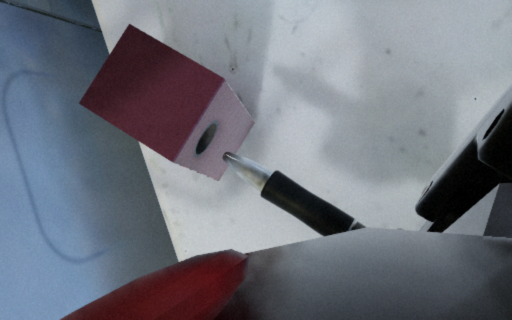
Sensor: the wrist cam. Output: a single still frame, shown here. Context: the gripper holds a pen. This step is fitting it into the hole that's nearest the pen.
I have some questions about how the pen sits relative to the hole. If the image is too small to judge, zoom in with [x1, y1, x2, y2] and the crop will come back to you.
[160, 70, 320, 230]
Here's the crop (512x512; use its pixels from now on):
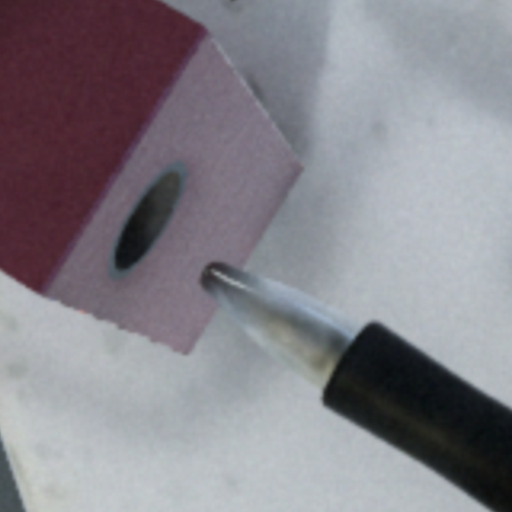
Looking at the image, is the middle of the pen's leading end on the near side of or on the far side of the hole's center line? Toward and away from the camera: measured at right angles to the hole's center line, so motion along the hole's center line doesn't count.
near side
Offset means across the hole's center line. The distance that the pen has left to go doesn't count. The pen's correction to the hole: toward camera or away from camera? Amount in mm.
Away from camera, 8 mm.
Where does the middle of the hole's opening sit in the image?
(148, 221)
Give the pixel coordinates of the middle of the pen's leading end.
(205, 271)
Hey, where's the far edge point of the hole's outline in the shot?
(162, 230)
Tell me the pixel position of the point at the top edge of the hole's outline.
(178, 172)
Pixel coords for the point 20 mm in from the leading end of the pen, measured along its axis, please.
(354, 364)
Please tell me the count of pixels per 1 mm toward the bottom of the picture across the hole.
8.4
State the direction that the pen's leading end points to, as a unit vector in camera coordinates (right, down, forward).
[-0.84, -0.52, 0.18]
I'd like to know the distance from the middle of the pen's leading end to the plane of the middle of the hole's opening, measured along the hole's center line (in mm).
11
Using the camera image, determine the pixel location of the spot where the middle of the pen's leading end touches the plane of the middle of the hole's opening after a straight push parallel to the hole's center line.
(123, 221)
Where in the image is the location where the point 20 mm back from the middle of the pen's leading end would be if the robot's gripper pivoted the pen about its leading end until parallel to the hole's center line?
(355, 363)
